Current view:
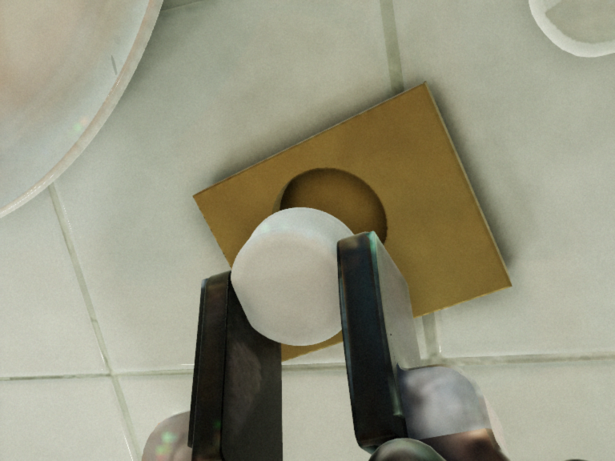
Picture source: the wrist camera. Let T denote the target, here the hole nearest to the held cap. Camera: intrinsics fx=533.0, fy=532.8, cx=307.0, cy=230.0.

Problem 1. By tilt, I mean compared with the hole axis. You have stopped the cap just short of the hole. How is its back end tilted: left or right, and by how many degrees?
Right, 2°

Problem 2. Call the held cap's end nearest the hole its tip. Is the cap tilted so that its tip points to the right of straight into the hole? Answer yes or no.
no

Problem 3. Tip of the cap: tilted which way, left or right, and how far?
2° to the left

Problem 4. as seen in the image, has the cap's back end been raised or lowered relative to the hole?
it's been lowered.

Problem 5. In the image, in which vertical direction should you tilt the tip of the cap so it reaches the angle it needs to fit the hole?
Down
